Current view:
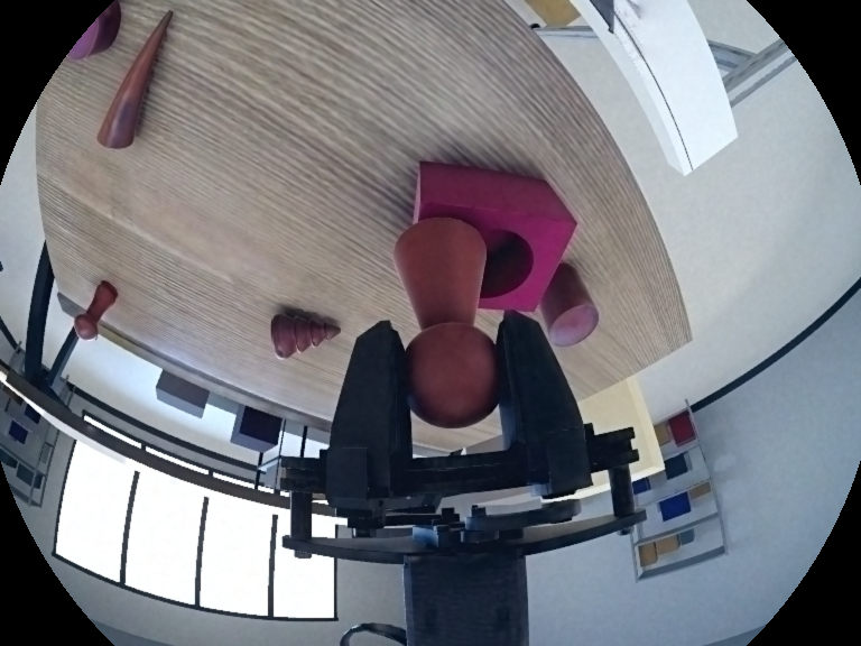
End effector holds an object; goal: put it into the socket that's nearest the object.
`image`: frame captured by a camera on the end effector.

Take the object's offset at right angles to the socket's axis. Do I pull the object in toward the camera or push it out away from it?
Push it out away from the camera, 13.4 mm.
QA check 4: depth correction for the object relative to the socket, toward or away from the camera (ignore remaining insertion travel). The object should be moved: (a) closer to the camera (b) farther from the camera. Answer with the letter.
b
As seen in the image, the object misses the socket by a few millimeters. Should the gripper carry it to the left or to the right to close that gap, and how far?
To the right, 20.6 mm
